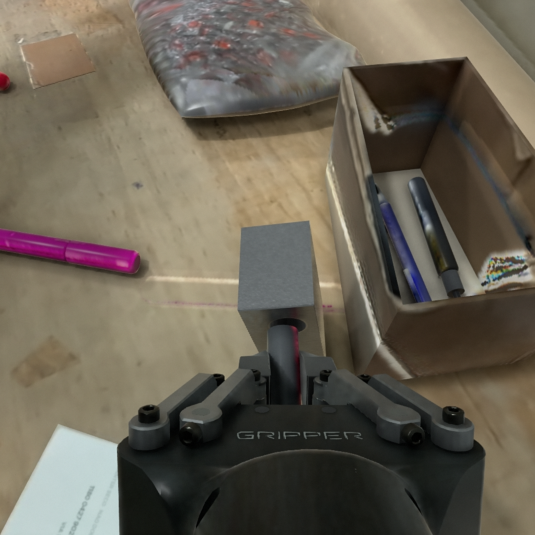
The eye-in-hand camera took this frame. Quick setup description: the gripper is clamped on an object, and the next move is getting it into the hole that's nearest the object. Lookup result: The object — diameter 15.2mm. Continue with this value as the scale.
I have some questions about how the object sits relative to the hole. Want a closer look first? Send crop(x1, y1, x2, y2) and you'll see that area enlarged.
crop(210, 300, 340, 430)
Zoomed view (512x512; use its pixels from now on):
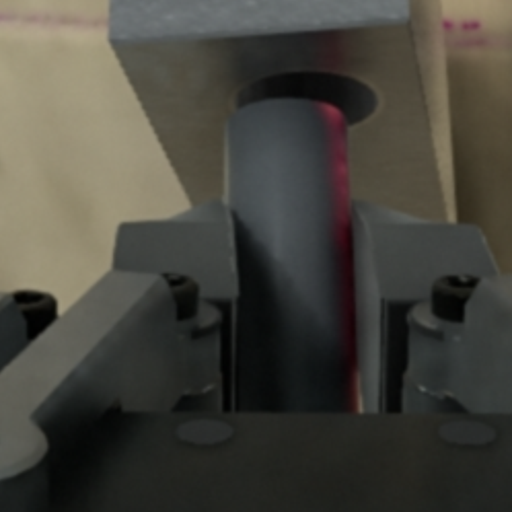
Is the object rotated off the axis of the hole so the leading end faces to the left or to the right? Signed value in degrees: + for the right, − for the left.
0
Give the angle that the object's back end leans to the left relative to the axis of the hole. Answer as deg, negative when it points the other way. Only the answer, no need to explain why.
0
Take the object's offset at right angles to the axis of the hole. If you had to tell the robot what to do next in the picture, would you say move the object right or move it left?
I'd say move it right.
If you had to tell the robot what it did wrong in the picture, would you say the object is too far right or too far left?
I'd say it's too far left.
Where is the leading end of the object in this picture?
(286, 125)
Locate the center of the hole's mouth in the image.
(306, 103)
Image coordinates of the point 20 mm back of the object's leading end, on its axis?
(290, 278)
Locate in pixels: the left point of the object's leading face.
(225, 126)
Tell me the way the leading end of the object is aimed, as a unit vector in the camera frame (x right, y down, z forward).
[0.00, -0.83, 0.55]
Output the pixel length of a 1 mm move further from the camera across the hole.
3.4
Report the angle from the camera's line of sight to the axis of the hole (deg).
65°
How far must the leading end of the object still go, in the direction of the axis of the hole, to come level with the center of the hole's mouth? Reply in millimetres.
3.0 mm
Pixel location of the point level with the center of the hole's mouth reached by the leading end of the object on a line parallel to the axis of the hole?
(286, 103)
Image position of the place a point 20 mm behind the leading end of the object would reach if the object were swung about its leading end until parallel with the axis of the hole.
(288, 279)
